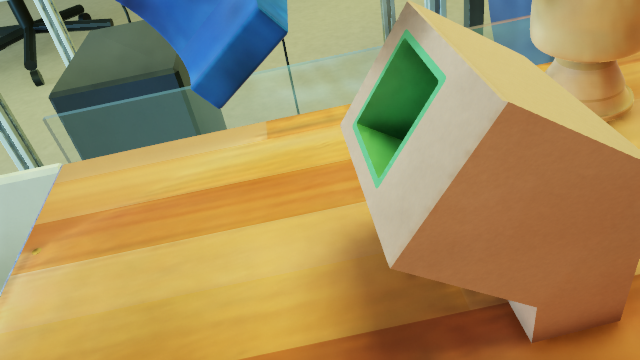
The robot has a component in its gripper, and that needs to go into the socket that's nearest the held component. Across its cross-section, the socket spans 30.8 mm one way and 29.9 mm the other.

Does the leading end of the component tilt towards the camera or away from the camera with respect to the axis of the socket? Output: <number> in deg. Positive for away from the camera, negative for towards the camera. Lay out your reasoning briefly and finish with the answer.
If it were straight, the component would be seen about 81° from end-on
It's seen about 78° from end-on
Its back end leans 81 - 78 = 3° towards the camera, so its leading end points away from the camera
So: 3
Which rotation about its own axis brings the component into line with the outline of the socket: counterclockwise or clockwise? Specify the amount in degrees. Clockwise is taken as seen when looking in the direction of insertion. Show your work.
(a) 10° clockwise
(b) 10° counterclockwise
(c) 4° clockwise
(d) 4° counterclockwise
Across its leading end, its midline runs from (225, 86) to (289, 12)
Matched to the socket, that would run from (224, 88) to (288, 11)
So it's rolled about 4° clockwise
So: d
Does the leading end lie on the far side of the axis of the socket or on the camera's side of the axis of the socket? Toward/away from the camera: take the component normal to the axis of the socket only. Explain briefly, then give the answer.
Leading end at (255, 51), socket at (392, 105)
Gap along the axis ≈ 37.0 mm
Pushed straight in, it lands at (369, 95)
Its miss has a component of 24.8 px away from the camera
Scale that way ≈ 1.38 px/mm
Offset = 24.8 / 1.38 = 18.0 mm
So: Far side
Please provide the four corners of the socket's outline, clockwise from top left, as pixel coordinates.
(404, 37), (439, 81), (378, 179), (356, 123)
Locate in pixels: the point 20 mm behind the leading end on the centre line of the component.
(195, 3)
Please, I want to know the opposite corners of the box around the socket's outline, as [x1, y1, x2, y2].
[356, 37, 439, 179]
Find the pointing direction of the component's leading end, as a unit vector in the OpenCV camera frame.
[0.74, 0.51, 0.44]
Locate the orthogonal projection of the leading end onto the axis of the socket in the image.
(266, 55)
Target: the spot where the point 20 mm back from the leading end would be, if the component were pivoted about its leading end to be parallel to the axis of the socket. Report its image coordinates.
(185, 23)
